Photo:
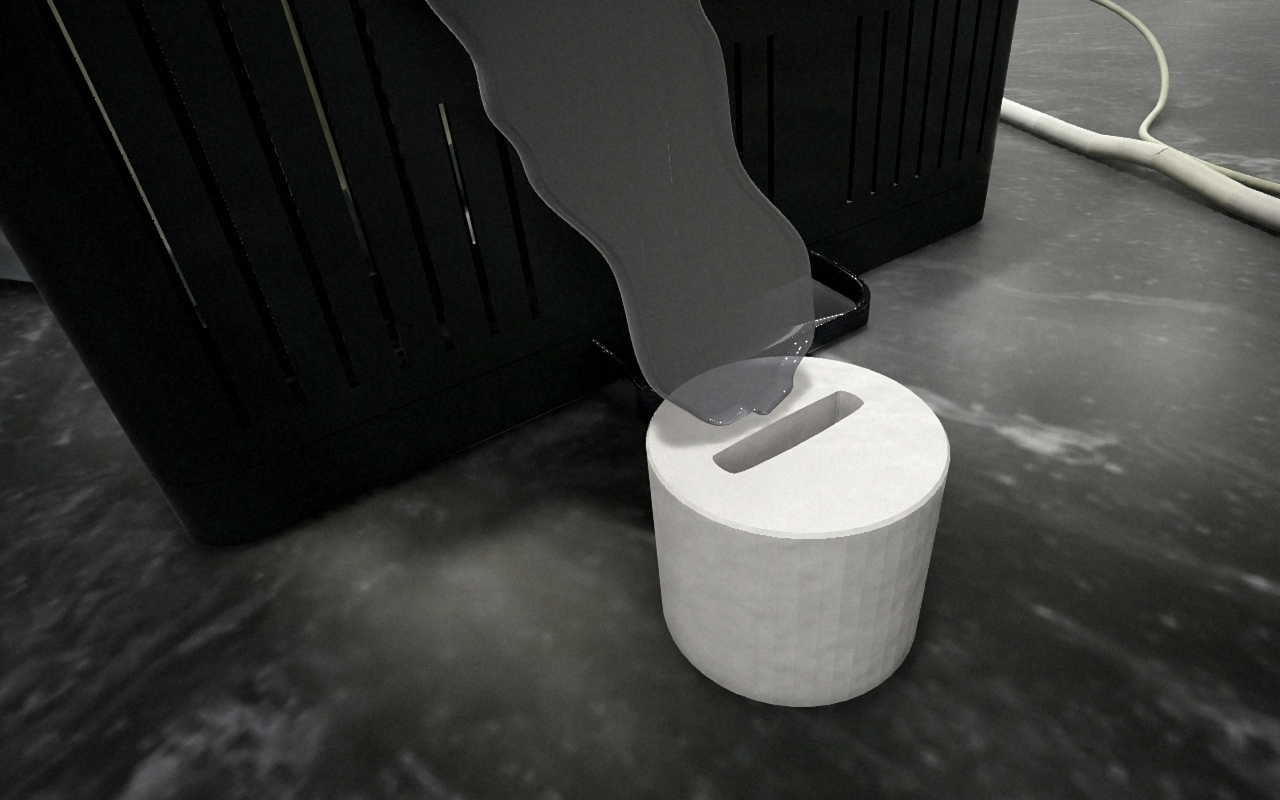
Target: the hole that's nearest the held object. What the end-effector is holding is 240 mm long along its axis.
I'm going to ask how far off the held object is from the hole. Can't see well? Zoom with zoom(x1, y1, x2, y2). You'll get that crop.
zoom(340, 0, 1010, 670)
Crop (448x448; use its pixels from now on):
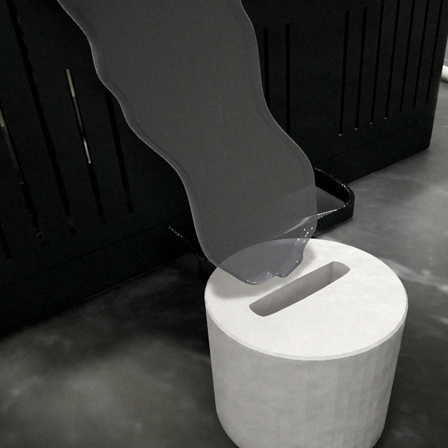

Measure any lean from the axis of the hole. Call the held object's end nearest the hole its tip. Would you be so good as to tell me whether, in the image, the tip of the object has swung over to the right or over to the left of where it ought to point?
It has swung 19° over to the right.

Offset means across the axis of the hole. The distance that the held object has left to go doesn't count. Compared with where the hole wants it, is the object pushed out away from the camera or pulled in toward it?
Pushed out

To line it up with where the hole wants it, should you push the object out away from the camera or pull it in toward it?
Pull in

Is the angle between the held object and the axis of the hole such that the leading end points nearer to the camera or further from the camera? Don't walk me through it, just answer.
further
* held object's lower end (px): (291,269)
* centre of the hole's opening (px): (302,287)
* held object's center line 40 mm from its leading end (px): (214,112)
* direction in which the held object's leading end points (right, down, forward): [0.43, 0.64, 0.64]
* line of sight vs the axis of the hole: 54°
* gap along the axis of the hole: 2.1 mm
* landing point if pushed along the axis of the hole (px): (290,277)
